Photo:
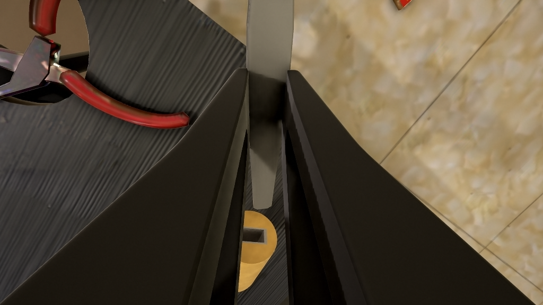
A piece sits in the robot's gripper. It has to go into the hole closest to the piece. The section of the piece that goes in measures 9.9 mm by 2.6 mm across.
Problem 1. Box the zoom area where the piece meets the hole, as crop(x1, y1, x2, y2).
crop(200, 150, 330, 280)
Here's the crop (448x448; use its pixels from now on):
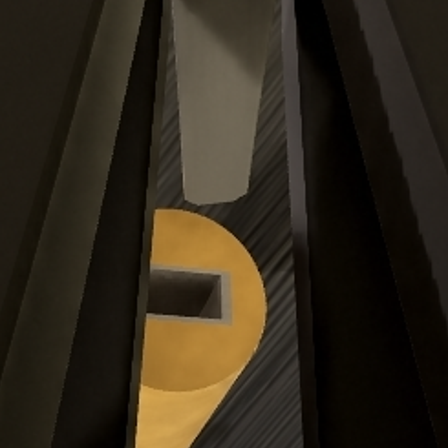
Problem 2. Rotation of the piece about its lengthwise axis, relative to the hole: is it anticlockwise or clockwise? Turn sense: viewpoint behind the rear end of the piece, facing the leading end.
anticlockwise
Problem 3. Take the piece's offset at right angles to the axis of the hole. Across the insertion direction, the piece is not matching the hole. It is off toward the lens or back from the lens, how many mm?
Back from the lens, 1.7 mm.
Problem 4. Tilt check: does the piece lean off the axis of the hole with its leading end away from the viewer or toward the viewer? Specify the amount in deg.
away, 5°
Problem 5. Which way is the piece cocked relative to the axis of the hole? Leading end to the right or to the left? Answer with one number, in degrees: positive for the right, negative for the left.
12
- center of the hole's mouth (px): [174, 292]
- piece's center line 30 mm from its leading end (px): [221, 32]
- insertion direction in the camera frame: [-0.27, 0.70, 0.66]
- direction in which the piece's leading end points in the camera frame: [-0.05, 0.72, 0.69]
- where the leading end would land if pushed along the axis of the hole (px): [175, 281]
